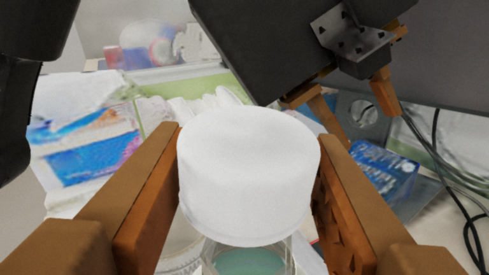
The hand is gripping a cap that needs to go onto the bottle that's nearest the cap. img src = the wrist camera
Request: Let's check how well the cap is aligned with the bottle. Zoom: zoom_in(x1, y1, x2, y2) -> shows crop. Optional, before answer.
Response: zoom_in(100, 15, 360, 275)
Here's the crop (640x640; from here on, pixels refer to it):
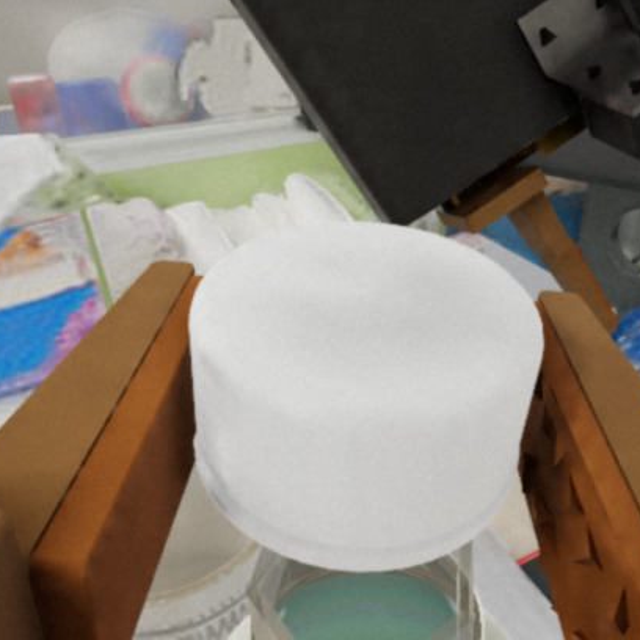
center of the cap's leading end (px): (356, 431)
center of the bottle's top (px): (363, 565)
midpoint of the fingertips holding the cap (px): (361, 335)
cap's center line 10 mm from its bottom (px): (363, 350)
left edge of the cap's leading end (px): (197, 427)
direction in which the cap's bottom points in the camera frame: [-0.07, 0.83, 0.55]
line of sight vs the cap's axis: 45 deg
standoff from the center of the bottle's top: 17.2 mm
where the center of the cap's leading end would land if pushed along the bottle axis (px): (360, 553)
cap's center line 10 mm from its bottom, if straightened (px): (353, 345)
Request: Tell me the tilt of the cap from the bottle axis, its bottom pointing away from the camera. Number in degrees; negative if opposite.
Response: 5
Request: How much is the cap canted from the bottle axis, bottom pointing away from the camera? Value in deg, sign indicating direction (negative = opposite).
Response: 5
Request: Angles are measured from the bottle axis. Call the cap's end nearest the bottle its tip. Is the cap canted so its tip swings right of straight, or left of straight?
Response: Left
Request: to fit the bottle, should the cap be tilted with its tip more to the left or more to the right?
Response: right
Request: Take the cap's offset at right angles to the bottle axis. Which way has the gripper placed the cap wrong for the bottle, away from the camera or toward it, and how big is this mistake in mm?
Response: Away from the camera, 1.6 mm.
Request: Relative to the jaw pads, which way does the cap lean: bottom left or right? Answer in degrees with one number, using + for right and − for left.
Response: 0
